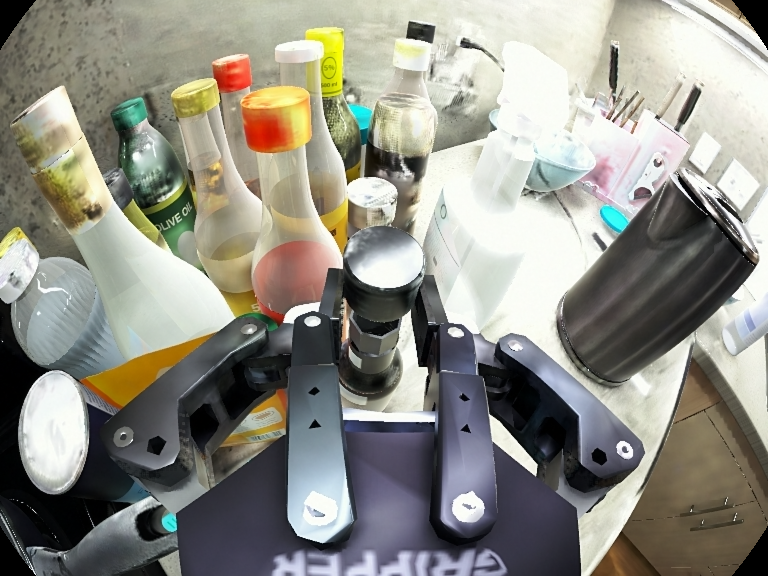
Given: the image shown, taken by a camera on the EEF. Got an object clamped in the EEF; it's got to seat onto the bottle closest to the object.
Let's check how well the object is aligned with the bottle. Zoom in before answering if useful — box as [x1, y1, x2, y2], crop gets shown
[310, 240, 450, 380]
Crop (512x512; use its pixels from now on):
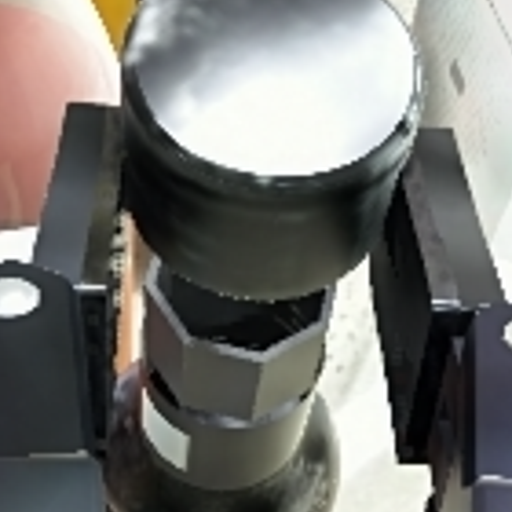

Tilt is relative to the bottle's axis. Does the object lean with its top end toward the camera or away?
toward

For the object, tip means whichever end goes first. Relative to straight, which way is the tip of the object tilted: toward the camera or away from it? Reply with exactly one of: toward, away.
away

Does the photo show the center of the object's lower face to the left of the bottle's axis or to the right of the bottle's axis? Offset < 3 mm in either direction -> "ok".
ok

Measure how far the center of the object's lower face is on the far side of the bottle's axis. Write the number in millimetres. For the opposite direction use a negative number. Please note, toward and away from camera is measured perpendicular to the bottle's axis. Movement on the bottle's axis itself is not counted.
-1

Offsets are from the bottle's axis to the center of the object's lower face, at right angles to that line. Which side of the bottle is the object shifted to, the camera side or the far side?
The camera side, 1 mm.

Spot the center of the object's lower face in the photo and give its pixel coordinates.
(257, 178)

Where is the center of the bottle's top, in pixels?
(245, 272)

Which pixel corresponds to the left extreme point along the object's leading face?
(121, 160)

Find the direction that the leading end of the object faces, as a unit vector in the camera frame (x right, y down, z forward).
[-0.08, 0.53, 0.84]

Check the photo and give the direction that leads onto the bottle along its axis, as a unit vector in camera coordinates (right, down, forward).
[-0.09, 0.58, 0.81]

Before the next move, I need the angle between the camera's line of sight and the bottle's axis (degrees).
31°

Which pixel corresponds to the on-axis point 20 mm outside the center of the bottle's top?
(256, 192)

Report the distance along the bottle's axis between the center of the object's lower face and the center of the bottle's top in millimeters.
24 mm

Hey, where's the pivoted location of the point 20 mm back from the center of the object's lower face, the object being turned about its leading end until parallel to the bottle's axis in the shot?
(271, 73)

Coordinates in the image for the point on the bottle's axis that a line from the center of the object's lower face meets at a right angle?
(258, 172)

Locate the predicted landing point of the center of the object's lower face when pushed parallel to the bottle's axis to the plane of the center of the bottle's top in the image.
(243, 278)

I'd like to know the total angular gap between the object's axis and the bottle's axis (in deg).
3°
